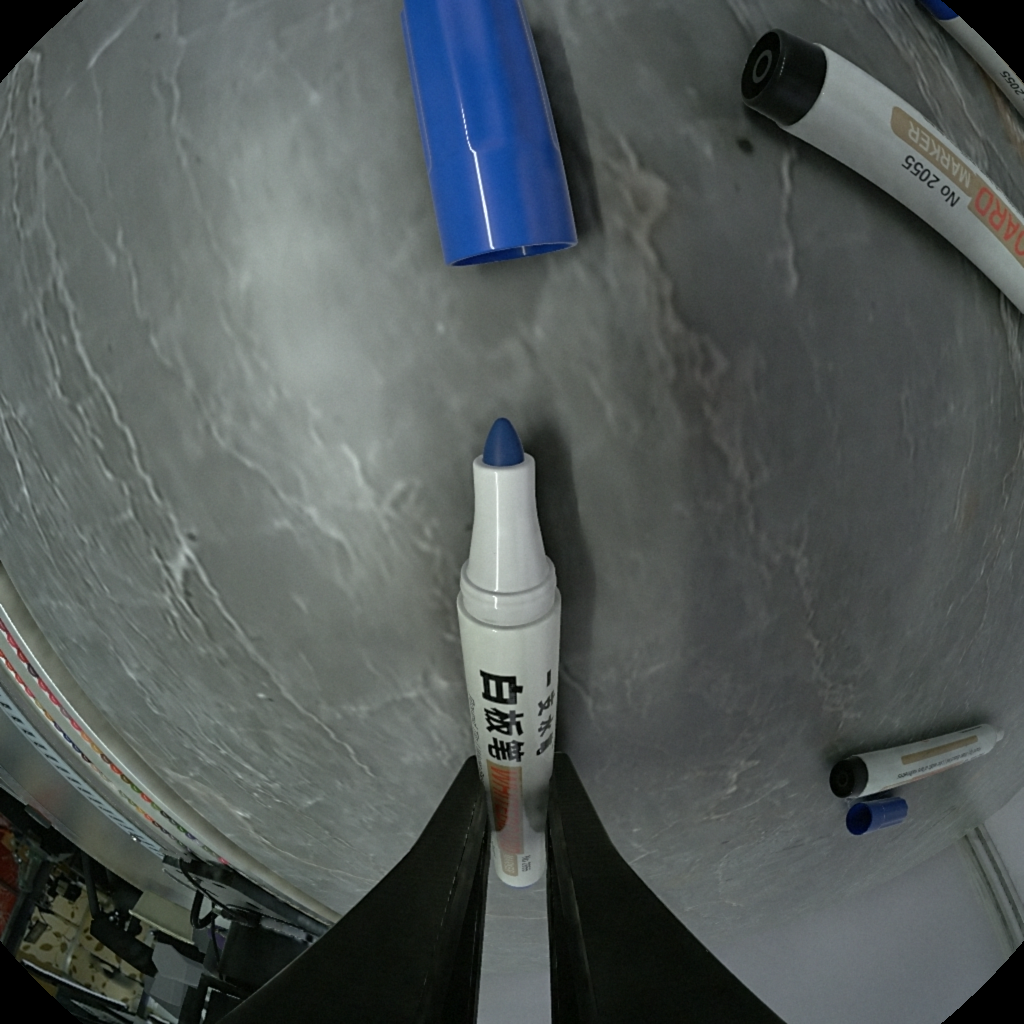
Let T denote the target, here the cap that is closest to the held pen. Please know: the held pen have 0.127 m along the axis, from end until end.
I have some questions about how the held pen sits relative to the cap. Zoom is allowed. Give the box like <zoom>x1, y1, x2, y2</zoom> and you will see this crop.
<zoom>260, 130, 720, 590</zoom>
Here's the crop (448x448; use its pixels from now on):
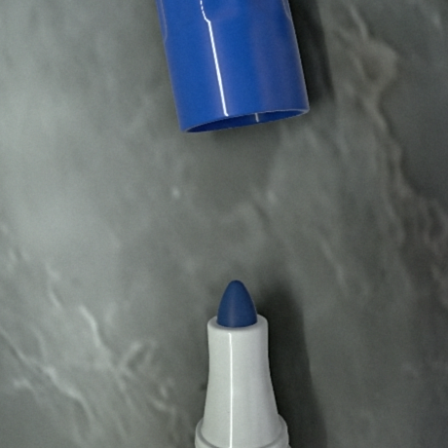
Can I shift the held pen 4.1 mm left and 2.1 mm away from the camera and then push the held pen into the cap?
No. That move goes the wrong way. Swing the held pen's back end 8° right, pivoting on its leading end. Shift the held pen 4.1 mm right and 2.1 mm away from the camera. Then push it straight in.
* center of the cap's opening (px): [245, 120]
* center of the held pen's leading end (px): [235, 279]
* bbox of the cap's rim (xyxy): [189, 110, 301, 131]
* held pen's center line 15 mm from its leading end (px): [240, 398]
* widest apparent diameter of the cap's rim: 113 px
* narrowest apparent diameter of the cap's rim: 10 px
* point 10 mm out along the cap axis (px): [260, 207]
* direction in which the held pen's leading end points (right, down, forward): [-0.03, -0.90, -0.44]
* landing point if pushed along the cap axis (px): [206, 125]
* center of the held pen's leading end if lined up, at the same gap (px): [270, 269]
